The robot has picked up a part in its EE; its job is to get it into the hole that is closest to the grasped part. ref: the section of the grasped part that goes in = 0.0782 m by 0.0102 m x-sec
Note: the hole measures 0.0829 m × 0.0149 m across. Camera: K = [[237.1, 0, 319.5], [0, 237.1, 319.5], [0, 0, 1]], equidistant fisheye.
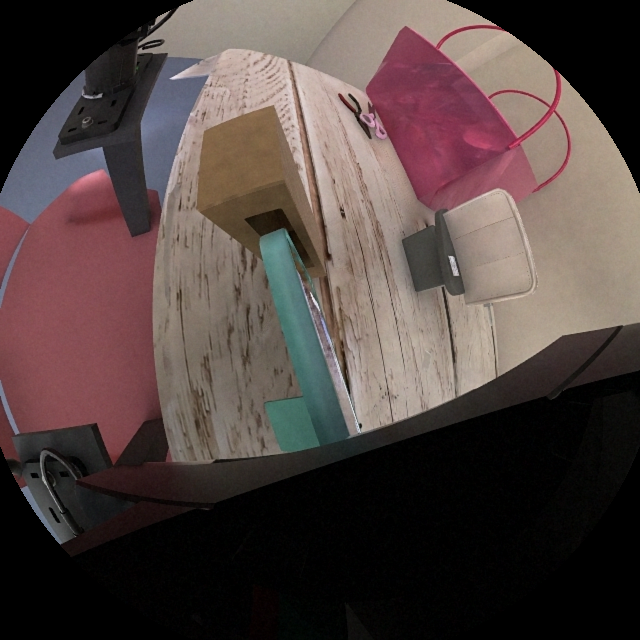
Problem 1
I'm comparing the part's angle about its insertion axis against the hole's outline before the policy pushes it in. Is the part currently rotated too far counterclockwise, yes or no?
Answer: No.

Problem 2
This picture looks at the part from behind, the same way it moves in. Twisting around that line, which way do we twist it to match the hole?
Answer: Counterclockwise.

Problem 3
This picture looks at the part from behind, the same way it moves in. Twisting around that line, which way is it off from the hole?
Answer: Clockwise.

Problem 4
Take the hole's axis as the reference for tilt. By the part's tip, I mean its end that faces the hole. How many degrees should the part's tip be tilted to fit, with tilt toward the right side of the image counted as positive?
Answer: 7.5°

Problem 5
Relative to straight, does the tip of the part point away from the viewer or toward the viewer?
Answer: away
